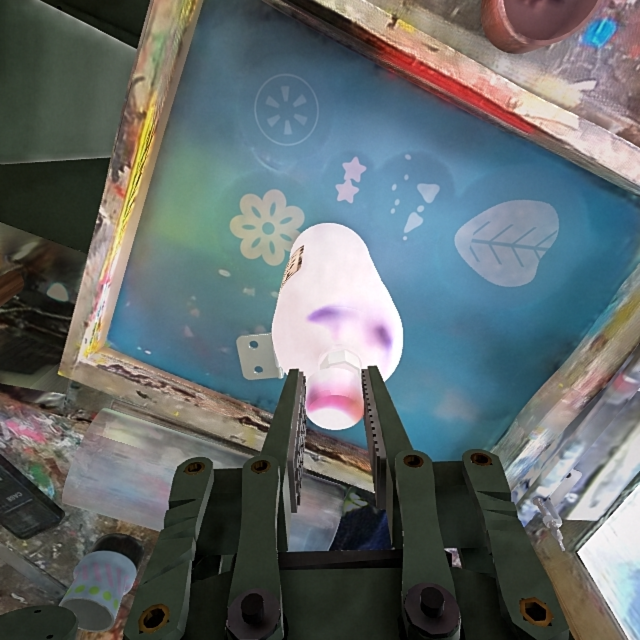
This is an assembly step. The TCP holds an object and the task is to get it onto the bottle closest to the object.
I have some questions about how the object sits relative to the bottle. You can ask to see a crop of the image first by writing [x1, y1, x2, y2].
[290, 330, 400, 440]
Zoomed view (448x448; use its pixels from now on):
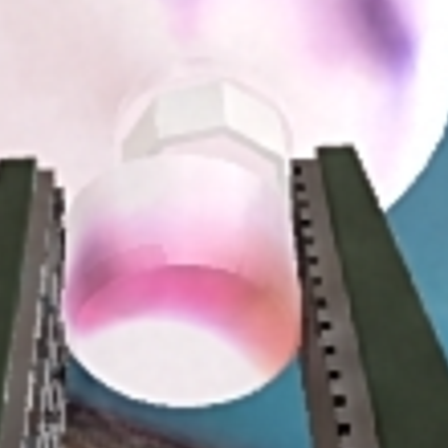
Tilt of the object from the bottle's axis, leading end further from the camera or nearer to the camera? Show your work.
If it were straight, the object would be seen about 32° from end-on
It's seen about 46° from end-on
Its tail end leans 46 - 32 = 14° further from the camera, so its leading end points nearer to the camera
Final answer: nearer
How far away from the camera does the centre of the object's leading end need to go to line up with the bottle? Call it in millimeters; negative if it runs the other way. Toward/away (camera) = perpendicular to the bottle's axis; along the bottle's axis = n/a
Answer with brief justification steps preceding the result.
Leading end at (178, 235), bottle at (208, 203)
Gap along the axis ≈ 12.3 mm
Pushed straight on, it lands at (176, 183)
Its miss has a component of 21.8 px nearer to the camera
Scale that way ≈ 6.88 px/mm
Offset = 21.8 / 6.88 = 3.2 mm
Final answer: 3.2
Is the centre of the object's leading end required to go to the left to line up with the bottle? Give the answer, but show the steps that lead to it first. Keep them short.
Leading end at (178, 235), bottle at (208, 203)
Gap along the axis ≈ 12.3 mm
Pushed straight on, it lands at (176, 183)
Its miss has a component of 31.2 px to the left
Scale that way ≈ 7.93 px/mm
Offset = 31.2 / 7.93 = 3.9 mm
Final answer: no
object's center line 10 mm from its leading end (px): (181, 299)
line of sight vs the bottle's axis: 31°
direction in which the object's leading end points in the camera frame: [0.00, -0.59, 0.80]
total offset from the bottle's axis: 5.1 mm
